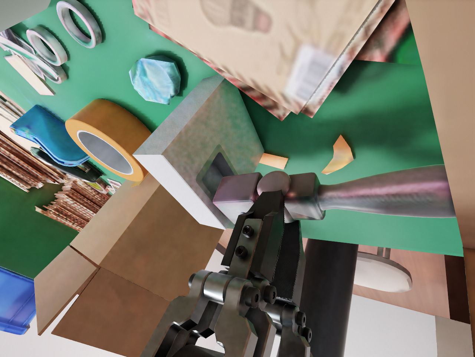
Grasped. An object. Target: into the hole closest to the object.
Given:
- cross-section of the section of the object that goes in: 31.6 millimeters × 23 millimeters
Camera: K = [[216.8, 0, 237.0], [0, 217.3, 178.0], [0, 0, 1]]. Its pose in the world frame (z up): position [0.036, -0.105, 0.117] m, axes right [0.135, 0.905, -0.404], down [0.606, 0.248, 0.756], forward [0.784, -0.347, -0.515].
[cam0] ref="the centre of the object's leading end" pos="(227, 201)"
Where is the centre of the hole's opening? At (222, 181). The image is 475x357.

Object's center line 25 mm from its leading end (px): (257, 199)
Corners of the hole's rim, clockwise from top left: (219, 150), (239, 182), (224, 211), (200, 180)
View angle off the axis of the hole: 52 deg
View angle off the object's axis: 53 deg
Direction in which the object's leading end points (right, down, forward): [-0.83, 0.10, 0.55]
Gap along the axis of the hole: 5.6 mm
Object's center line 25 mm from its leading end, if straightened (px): (257, 205)
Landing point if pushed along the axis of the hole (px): (222, 200)
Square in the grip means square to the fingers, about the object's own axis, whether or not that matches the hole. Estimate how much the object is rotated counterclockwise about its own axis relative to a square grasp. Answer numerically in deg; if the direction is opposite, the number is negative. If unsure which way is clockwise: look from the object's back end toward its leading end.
1
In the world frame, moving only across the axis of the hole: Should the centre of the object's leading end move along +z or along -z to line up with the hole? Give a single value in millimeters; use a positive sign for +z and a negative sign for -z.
-10.2
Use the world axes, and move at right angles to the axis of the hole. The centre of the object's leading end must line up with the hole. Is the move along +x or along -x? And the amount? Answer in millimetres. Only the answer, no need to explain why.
9.4 mm -x
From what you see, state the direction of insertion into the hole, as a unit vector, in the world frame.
[0.29, -0.96, 0.00]
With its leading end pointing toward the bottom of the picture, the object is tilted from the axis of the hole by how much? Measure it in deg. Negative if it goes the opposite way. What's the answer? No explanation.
9
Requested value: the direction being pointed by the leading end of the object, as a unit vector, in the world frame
[0.39, -0.91, 0.13]
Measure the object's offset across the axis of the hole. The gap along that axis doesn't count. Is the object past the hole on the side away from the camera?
Yes
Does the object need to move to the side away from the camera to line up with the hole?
No
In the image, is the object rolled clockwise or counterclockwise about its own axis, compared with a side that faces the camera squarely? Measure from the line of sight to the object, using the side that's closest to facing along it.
Clockwise
